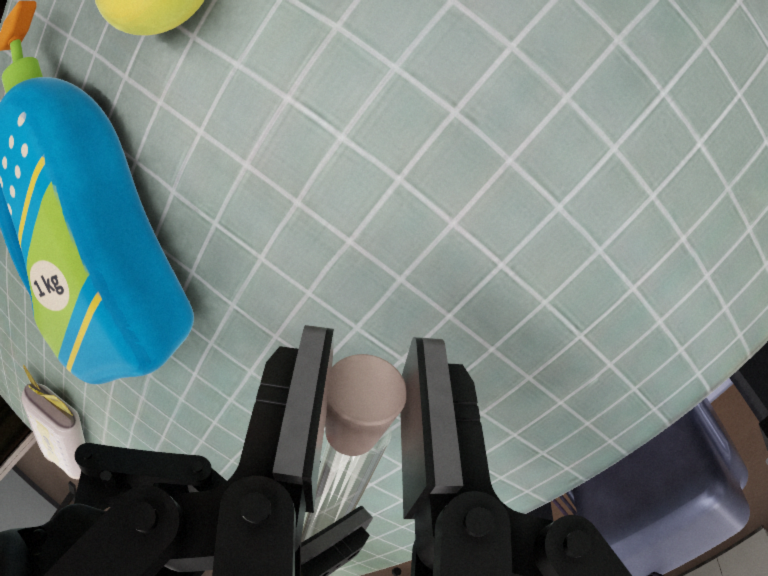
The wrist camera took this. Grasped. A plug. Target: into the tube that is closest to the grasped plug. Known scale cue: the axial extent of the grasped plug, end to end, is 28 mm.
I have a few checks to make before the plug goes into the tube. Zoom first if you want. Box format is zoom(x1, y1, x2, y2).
zoom(210, 280, 440, 510)
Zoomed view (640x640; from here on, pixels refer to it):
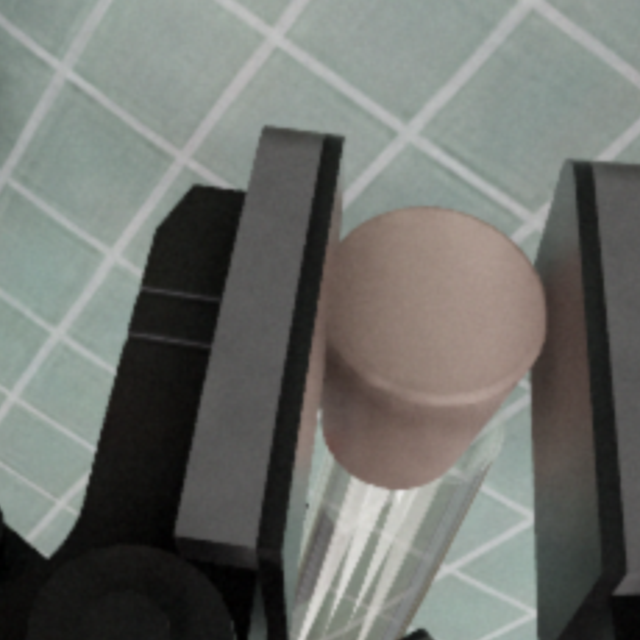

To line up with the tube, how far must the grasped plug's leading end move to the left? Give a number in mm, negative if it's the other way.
-2.7

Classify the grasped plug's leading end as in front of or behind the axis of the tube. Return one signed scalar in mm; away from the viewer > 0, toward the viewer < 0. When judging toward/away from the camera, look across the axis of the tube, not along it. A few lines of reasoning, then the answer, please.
Leading end at (393, 424), tube at (425, 410)
Gap along the axis ≈ 4.8 mm
Pushed straight in, it lands at (384, 449)
Its miss has a component of 51.3 px toward the viewer
Scale that way ≈ 6.89 px/mm
Offset = 51.3 / 6.89 = 7.4 mm
Answer: -7.4

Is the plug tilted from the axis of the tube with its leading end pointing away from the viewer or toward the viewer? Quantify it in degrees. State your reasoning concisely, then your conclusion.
Leading end at (393, 424)
20 mm back along its center line: (422, 338)
If it were straight, that would be at (439, 298)
The difference has a component of 38.3 px toward the viewer
At about 7.68 px/mm, that's 38.3 / 7.68 = 5.0 mm
Its rear end leans asin(5.0 / 20) = 14° that way, so its leading end points away from the viewer
Answer: 14° away
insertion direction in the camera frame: [-0.27, 0.83, 0.49]
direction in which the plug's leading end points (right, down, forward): [-0.20, 0.69, 0.69]
